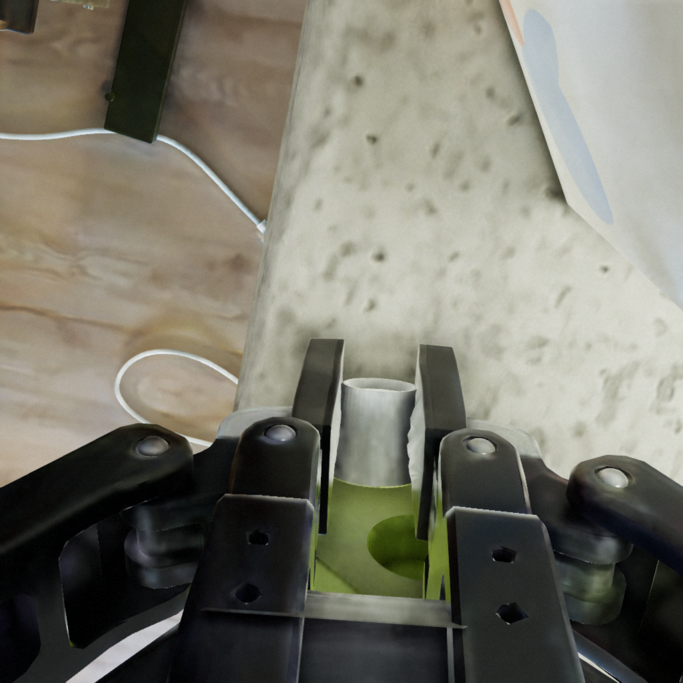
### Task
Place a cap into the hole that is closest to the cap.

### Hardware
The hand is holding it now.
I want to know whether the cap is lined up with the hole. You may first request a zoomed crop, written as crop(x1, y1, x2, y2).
crop(250, 340, 570, 660)
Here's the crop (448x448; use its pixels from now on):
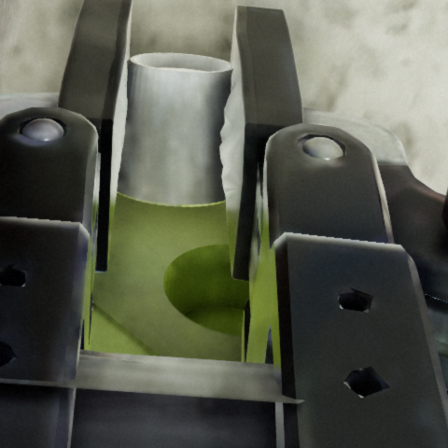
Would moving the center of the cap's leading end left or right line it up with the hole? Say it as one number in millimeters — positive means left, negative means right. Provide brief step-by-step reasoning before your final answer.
Leading end at [172, 188], hole at [238, 288]
Gap along the axis ≈ 7.9 mm
Pushed straight in, it lands at [167, 236]
Its miss has a component of 77.1 px left
Scale that way ≈ 7.29 px/mm
Offset = 77.1 / 7.29 = 10.6 mm
Answer: -10.6
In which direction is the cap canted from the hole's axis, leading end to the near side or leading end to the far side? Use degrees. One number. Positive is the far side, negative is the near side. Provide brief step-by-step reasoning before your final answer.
If it were straight, the cap would be seen about 59° from end-on
It's seen about 74° from end-on
Its rear end leans 74 - 59 = 15° to the far side, so its leading end points to the near side
Answer: -15
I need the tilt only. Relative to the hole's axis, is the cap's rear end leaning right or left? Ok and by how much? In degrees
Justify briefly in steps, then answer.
Leading end at [172, 188]
10 mm back along its center line: [177, 118]
If it were straight, that would be at [179, 125]
The difference has a component of 3.5 px left
At about 7.28 px/mm, that's 3.5 / 7.28 = 0.5 mm
Its rear end leans asin(0.5 / 10) = 3° that way, so its leading end points right
Answer: Left, 3 deg
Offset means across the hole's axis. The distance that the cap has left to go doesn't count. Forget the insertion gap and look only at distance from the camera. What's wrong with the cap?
Too far from the camera.
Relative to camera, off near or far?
Far
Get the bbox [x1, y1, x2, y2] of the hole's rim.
[163, 244, 315, 336]
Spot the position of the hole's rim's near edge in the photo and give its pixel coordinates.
[235, 337]
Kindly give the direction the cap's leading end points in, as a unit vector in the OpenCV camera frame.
[-0.06, 0.99, 0.12]
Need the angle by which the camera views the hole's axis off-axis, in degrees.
54 deg
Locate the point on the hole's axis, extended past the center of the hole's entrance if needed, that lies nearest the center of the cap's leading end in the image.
[245, 238]
